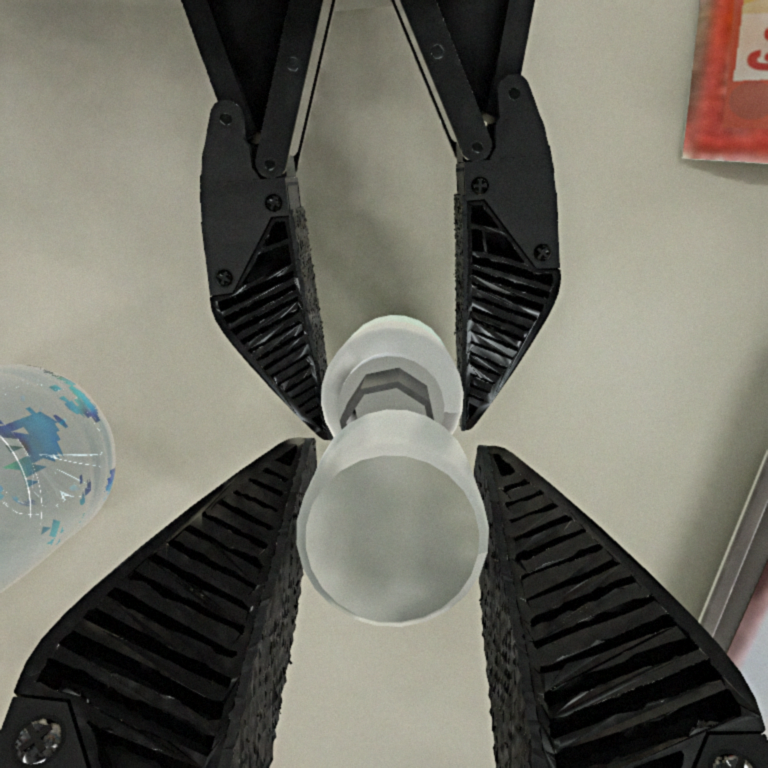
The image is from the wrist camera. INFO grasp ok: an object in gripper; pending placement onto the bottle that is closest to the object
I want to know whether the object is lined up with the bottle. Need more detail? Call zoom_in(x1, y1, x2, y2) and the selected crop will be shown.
zoom_in(250, 350, 510, 610)
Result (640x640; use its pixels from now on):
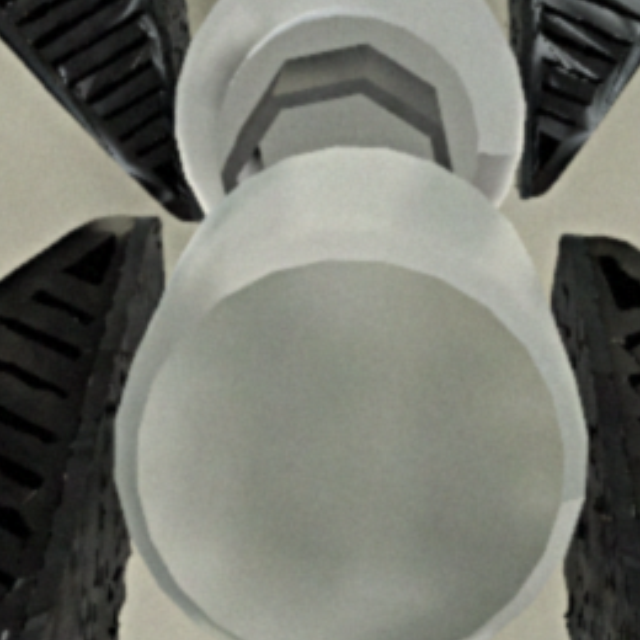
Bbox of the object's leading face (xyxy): [166, 146, 546, 515]
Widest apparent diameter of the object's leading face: 382 px
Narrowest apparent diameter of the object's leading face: 368 px
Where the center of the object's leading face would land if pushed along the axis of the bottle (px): (360, 229)
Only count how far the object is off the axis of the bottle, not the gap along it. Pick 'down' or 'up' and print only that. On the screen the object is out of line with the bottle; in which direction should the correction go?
up
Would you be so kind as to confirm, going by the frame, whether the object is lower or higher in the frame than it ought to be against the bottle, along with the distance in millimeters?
Lower, 3 mm
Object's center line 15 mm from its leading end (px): (352, 402)
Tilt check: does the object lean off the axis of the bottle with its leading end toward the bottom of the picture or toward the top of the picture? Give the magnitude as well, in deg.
0°
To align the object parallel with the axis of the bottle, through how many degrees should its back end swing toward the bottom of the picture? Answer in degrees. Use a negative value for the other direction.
0
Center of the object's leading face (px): (355, 333)
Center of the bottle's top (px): (341, 196)
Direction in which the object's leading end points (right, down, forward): [0.03, -0.14, 0.99]
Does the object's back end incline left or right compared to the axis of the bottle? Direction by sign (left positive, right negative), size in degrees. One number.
0
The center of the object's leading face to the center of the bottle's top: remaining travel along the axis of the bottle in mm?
Can't tell exactly from nearly end-on: roughly 22 to 38 mm. A side view would settle it.
